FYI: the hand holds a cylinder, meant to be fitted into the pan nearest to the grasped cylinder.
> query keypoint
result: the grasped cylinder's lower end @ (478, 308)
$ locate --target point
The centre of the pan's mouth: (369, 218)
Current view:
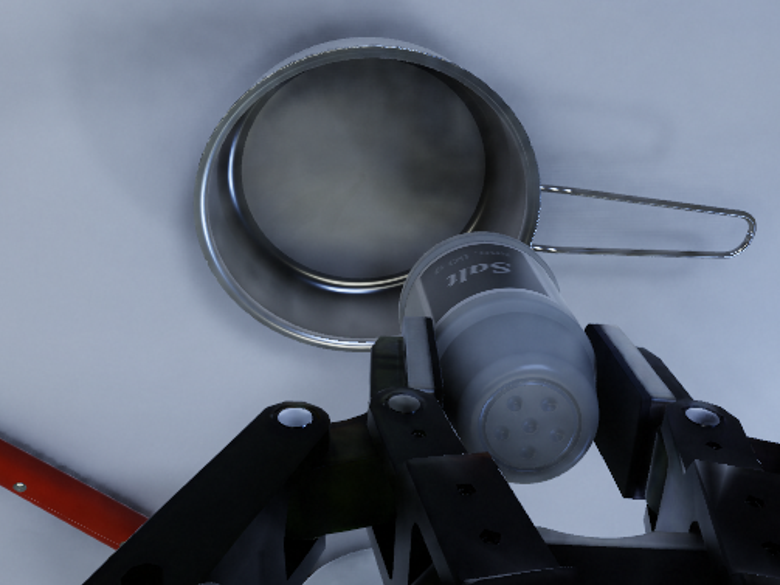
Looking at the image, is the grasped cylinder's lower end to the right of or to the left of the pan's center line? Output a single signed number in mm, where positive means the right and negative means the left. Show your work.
Leading end at (478, 308), pan at (369, 218)
Gap along the axis ≈ 15.1 mm
Pushed straight in, it lands at (469, 279)
Its miss has a component of 83.4 px to the right
Scale that way ≈ 3.4 px/mm
Offset = 83.4 / 3.4 = 24.5 mm
=> 24.5

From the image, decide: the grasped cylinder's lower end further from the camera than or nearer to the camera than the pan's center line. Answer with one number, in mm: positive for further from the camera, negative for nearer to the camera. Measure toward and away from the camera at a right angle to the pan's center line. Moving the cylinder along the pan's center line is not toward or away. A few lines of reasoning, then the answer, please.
Leading end at (478, 308), pan at (369, 218)
Gap along the axis ≈ 15.1 mm
Pushed straight in, it lands at (469, 279)
Its miss has a component of 80.9 px further from the camera
Scale that way ≈ 2.86 px/mm
Offset = 80.9 / 2.86 = 28.3 mm
=> 28.3

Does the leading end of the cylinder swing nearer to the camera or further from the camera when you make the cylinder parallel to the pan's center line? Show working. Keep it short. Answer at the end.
Leading end at (478, 308)
50 mm back along its center line: (510, 380)
If it were straight, that would be at (519, 439)
The difference has a component of 50.5 px nearer to the camera
At about 3.16 px/mm, that's 50.5 / 3.16 = 16.0 mm
Its back end leans asin(16.0 / 50) = 19° that way, so its leading end points further from the camera
=> nearer

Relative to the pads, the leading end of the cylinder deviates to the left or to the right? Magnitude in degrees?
0°
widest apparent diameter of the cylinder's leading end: 161 px
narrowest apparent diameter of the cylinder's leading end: 150 px
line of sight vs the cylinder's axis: 20°
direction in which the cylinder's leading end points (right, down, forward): [-0.01, -0.25, 0.97]
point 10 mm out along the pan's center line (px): (372, 236)
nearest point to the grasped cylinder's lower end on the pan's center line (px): (373, 246)
